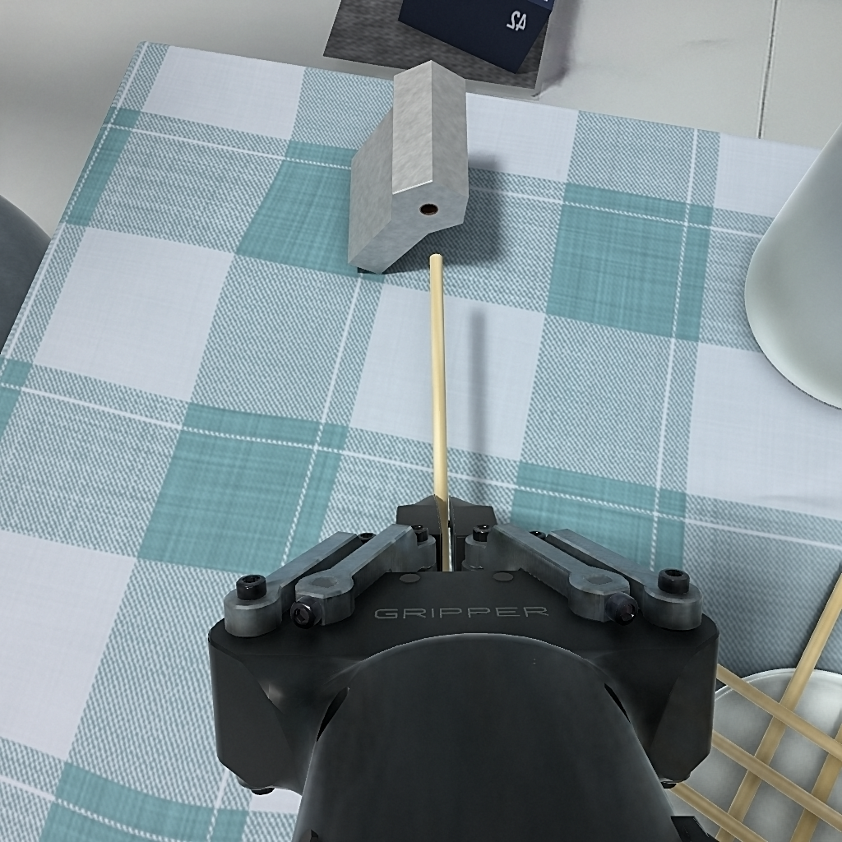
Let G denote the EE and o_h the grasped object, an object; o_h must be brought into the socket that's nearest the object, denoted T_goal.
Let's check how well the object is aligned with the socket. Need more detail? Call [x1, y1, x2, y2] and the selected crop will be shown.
[360, 130, 530, 300]
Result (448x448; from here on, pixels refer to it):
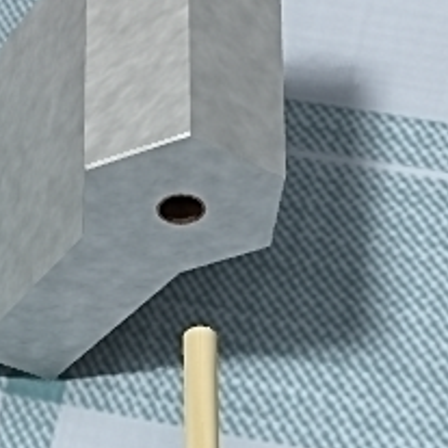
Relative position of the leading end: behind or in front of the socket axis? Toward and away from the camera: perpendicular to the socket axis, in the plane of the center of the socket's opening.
In front
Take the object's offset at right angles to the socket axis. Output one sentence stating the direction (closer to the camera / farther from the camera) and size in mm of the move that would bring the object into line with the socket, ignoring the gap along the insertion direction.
Move it 5 mm farther from the camera.
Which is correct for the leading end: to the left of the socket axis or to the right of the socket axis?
Right
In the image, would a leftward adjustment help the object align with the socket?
Yes
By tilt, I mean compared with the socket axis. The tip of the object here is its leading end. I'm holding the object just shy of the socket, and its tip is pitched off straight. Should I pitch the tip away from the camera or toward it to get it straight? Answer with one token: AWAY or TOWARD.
AWAY
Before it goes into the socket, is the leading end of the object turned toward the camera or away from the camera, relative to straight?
toward
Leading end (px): (200, 332)
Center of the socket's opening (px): (181, 209)
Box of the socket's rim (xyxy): [159, 195, 203, 222]
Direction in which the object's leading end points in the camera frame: [-0.01, -0.97, 0.23]
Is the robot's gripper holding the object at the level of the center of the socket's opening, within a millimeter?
No
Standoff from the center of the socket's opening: 25 mm
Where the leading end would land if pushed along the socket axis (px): (198, 190)
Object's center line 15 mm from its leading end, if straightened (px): (200, 421)
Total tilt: 5°
